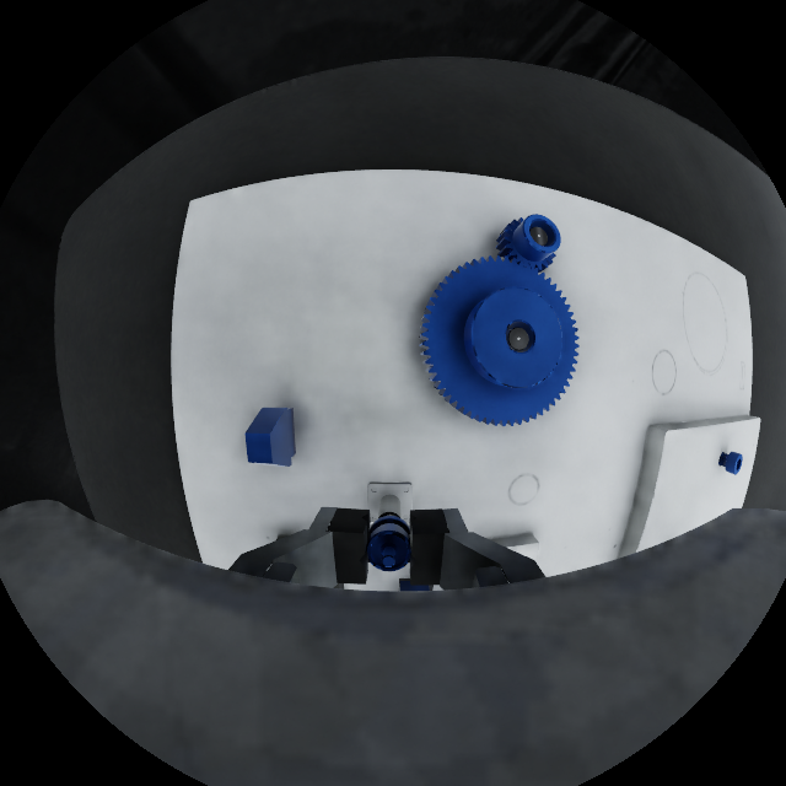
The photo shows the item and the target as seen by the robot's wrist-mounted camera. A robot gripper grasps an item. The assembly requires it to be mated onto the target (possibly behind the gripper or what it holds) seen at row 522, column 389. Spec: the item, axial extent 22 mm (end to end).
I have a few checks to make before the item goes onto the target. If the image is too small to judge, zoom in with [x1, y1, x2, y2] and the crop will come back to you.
[330, 510, 460, 640]
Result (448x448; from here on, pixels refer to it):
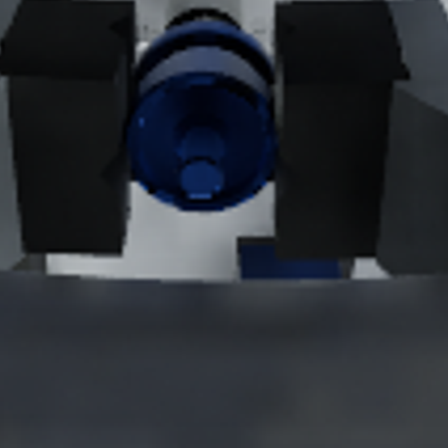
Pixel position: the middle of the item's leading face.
(205, 88)
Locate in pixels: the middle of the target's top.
(203, 44)
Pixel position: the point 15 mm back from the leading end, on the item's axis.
(201, 144)
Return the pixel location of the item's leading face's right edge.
(280, 89)
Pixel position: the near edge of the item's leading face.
(207, 18)
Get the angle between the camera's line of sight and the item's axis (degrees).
19
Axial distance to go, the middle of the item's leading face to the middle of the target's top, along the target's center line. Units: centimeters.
0.59 cm
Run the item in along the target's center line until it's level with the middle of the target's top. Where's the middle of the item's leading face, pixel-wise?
(206, 58)
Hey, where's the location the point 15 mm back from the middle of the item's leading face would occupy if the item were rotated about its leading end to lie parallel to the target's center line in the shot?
(202, 178)
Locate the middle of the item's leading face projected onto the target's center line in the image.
(202, 74)
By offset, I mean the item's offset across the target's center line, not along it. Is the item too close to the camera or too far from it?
Too far
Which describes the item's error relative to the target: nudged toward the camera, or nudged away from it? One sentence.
It's nudged away from the camera.
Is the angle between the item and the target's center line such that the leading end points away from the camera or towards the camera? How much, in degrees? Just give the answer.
13° away
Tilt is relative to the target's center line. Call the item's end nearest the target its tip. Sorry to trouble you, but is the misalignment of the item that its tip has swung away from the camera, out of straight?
Yes
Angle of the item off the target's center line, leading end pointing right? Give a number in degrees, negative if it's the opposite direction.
1
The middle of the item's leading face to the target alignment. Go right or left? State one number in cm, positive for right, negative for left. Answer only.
-0.03
